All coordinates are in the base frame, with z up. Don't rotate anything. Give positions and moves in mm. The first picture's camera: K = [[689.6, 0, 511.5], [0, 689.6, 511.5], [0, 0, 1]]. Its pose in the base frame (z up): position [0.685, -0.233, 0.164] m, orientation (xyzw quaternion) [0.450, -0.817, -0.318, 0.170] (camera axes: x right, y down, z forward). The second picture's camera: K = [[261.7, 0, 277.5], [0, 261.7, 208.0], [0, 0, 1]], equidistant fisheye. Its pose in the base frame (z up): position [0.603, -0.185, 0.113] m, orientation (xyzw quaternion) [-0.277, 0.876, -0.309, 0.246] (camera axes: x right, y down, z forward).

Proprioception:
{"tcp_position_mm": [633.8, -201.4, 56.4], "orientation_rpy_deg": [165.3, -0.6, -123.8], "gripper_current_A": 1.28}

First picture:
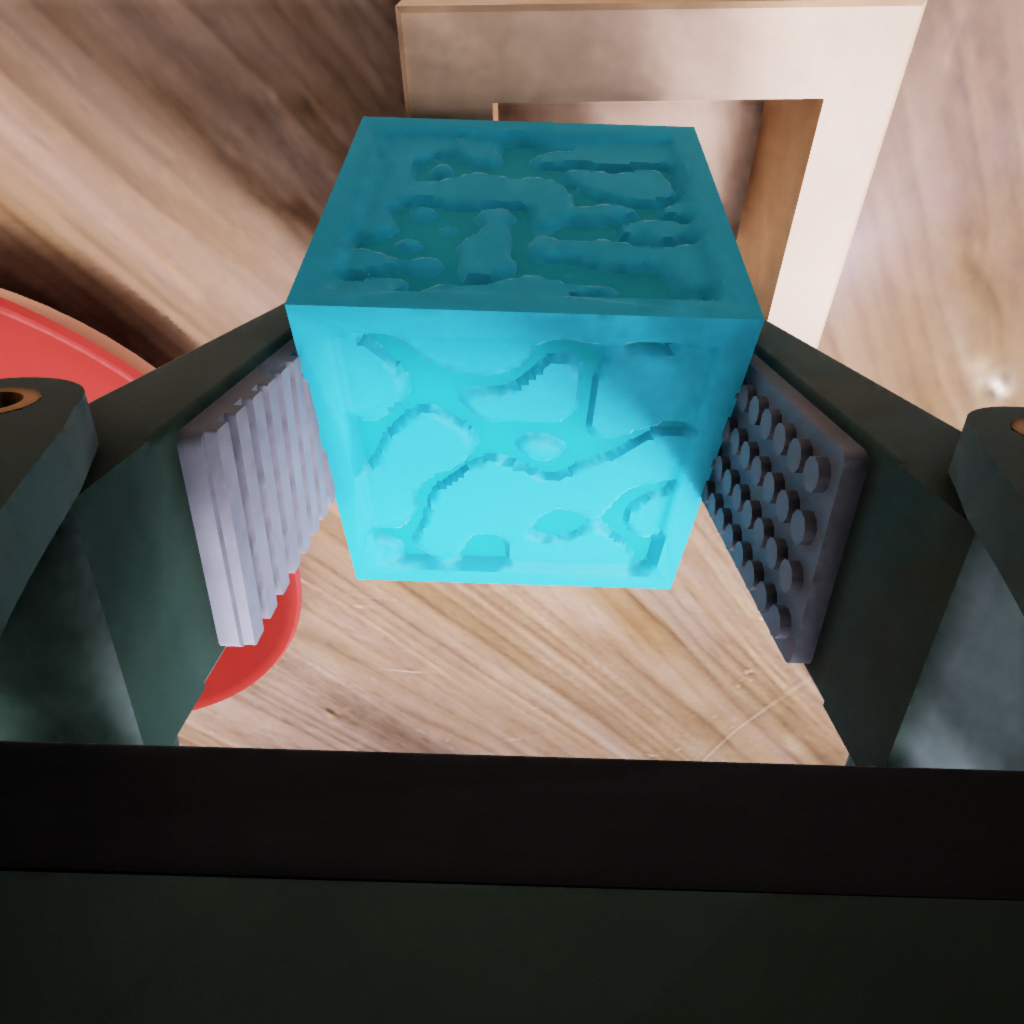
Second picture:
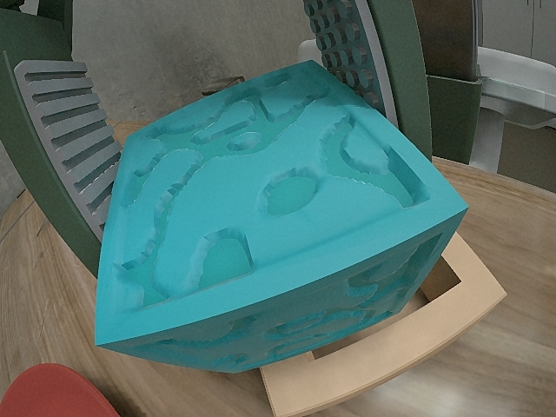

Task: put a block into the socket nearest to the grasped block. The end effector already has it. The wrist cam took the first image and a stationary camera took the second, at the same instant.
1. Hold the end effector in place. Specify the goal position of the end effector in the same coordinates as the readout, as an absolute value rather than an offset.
[633.8, -201.4, 56.4]
